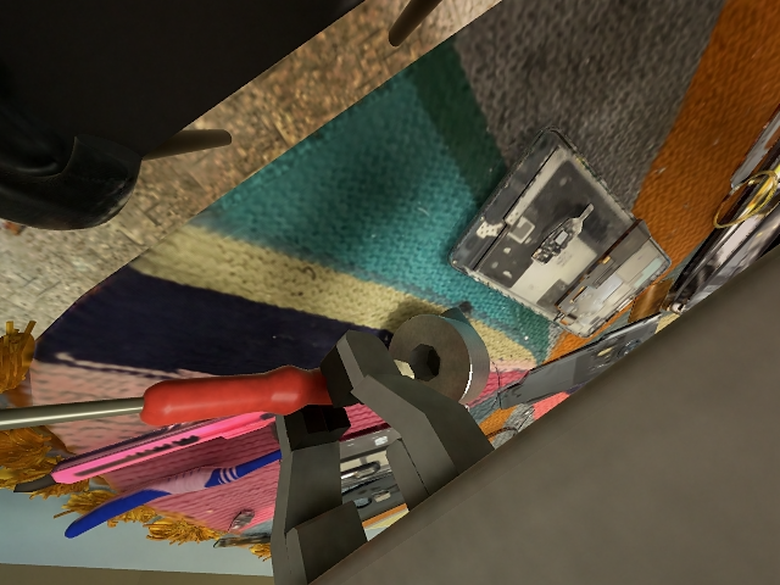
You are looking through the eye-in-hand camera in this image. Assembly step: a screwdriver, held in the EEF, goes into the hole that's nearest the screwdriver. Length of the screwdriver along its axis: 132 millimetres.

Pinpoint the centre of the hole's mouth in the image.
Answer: [424, 362]
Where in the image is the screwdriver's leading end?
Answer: [400, 377]
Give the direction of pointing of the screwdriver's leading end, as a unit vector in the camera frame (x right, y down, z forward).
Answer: [0.58, 0.20, 0.79]
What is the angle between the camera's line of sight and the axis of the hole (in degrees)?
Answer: 30.9
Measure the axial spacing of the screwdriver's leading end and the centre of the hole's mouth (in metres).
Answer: 0.0132
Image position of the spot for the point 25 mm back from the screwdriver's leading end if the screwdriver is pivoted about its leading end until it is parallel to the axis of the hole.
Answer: [363, 382]
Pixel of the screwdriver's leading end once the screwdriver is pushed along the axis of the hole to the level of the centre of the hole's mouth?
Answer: [415, 375]
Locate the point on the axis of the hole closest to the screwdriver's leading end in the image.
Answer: [409, 363]
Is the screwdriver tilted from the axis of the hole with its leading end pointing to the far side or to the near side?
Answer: far side
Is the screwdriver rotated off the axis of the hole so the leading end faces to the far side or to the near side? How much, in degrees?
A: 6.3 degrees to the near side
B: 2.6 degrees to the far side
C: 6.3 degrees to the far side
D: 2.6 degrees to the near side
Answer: B
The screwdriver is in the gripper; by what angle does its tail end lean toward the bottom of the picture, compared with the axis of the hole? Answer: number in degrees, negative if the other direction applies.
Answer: -0.8
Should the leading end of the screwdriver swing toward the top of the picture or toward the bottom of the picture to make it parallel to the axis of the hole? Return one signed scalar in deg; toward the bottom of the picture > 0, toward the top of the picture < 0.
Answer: -0.8
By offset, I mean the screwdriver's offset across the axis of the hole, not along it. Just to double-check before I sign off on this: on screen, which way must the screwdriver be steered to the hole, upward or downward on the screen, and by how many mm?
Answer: Upward, 5.9 mm
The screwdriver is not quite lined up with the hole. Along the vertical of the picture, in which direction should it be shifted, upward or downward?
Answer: Upward
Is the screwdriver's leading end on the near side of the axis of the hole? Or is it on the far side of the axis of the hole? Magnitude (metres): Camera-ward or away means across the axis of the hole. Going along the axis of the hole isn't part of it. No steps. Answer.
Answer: 0.0060 m to the far side
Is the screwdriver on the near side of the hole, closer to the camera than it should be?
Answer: No
